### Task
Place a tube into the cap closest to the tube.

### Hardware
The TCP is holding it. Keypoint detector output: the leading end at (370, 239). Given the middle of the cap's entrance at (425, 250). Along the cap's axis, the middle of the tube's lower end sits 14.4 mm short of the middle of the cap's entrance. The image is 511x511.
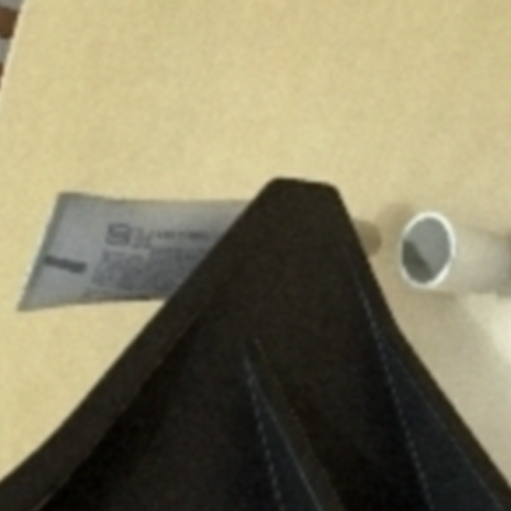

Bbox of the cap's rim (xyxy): [401, 217, 450, 282]
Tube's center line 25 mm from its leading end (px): (259, 246)
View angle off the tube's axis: 46 degrees
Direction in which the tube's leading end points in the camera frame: [0.69, 0.02, 0.72]
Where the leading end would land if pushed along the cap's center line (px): (423, 251)
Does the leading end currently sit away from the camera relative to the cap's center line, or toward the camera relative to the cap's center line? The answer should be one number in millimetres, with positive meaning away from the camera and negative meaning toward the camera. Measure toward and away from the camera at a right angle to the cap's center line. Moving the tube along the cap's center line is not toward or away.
0
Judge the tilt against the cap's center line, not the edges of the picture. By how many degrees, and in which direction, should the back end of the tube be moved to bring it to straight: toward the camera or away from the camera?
3°, away from the camera
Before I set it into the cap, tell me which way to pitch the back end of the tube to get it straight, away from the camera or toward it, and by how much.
Away from the camera by 3°
